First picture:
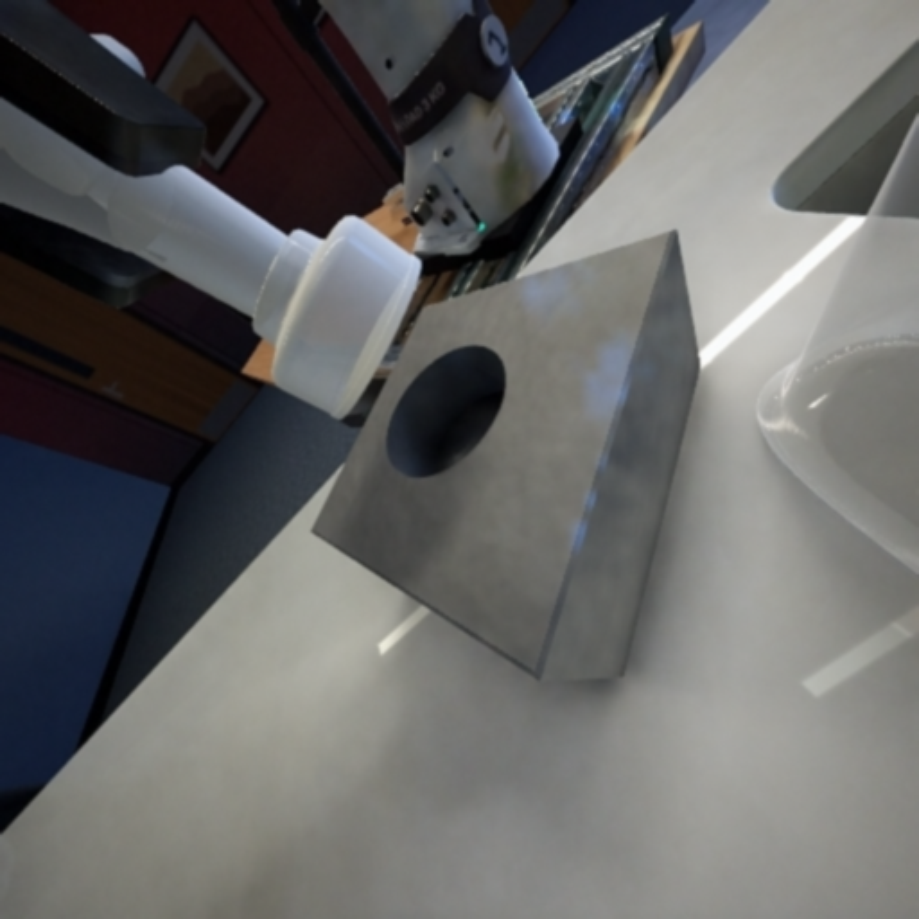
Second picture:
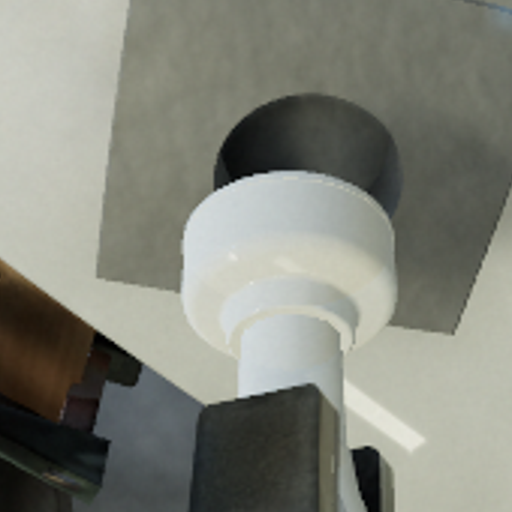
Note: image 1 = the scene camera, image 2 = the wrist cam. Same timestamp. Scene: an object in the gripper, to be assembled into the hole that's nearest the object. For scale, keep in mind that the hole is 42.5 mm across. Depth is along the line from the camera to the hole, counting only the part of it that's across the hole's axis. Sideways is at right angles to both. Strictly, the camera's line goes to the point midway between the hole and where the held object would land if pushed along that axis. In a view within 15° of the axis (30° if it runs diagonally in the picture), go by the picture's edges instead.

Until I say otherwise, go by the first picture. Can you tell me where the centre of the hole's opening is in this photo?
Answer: (439, 408)

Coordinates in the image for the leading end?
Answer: (376, 342)

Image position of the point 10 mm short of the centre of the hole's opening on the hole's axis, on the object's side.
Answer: (415, 387)

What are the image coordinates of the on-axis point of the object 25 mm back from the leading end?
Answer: (267, 277)

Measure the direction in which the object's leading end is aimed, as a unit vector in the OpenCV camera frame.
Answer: [0.80, 0.39, 0.46]

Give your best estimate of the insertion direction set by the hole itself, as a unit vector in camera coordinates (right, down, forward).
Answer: [0.60, 0.43, 0.68]

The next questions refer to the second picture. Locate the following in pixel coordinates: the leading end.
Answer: (288, 246)

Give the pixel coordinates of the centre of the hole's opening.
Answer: (308, 182)

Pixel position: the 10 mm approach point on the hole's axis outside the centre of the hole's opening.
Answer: (310, 203)

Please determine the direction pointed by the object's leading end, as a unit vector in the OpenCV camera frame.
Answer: [-0.03, -0.73, 0.68]

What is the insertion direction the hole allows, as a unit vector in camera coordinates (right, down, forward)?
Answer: [-0.04, -0.49, 0.87]

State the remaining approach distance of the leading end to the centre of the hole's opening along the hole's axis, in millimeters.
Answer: 23.1 mm

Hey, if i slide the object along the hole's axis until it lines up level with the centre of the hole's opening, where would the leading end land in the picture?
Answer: (286, 193)

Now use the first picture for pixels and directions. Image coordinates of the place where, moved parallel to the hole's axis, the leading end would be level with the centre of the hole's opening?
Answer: (437, 395)

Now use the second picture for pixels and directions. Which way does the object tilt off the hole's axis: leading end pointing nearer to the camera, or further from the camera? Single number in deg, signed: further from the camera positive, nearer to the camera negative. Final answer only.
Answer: -18

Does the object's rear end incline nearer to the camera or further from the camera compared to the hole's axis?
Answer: further

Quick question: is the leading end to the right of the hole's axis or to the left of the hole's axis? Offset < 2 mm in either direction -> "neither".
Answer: left

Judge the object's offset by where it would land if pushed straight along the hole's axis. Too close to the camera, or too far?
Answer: Too far.

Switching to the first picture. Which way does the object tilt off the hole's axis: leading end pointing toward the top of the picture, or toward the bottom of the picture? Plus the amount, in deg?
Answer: 11° up

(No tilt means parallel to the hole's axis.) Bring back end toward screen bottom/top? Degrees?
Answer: Toward screen top, 11°
